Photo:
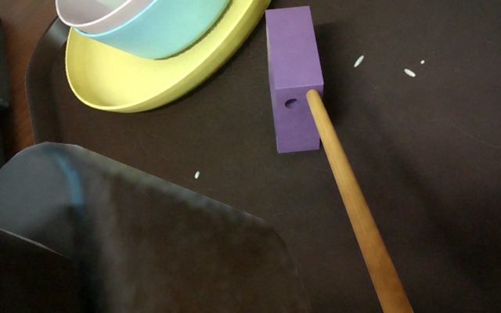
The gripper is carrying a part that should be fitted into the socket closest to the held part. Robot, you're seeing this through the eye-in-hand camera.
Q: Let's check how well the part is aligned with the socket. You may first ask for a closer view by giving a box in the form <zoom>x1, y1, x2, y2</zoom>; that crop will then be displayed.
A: <zoom>260, 60, 360, 160</zoom>
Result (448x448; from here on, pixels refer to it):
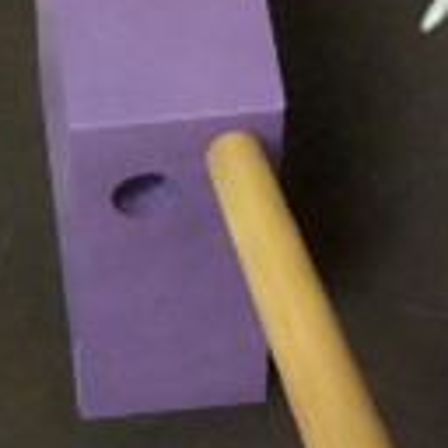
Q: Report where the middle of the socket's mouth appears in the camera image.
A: x=146, y=195
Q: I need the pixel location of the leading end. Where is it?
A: x=231, y=150
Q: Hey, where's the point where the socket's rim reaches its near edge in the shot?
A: x=142, y=173
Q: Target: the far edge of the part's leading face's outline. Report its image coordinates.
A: x=236, y=172
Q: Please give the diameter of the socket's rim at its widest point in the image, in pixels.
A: 72 px
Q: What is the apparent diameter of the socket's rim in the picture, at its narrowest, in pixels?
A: 45 px
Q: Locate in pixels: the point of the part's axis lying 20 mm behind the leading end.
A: x=284, y=283
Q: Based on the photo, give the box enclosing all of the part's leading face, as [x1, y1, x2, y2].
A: [204, 126, 259, 173]
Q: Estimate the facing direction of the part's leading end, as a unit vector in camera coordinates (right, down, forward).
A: [-0.14, -0.64, 0.76]
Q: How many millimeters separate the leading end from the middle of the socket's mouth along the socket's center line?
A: 1.2 mm
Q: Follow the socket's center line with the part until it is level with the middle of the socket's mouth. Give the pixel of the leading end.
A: x=230, y=139
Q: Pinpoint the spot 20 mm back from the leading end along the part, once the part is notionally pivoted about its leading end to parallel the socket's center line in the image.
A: x=262, y=330
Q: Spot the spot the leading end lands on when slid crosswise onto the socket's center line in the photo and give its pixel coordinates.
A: x=148, y=206
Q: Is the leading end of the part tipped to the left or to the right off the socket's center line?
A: left
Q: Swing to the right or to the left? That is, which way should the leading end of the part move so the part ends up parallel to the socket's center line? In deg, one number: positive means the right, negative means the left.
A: 7
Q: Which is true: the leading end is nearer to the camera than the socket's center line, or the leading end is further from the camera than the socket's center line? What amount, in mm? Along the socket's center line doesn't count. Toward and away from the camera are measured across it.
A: nearer, 6.1 mm
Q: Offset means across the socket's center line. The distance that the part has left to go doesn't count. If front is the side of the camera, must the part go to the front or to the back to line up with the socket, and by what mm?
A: To the back, 6.1 mm.
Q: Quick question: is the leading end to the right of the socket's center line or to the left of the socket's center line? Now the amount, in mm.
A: right, 8.3 mm
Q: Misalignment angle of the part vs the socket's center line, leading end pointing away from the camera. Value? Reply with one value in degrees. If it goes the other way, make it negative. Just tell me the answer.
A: 15
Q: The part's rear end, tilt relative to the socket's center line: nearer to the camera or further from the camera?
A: nearer
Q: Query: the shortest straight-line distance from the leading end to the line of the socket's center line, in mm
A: 10.3 mm
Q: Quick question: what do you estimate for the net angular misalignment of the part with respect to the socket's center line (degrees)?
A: 16°
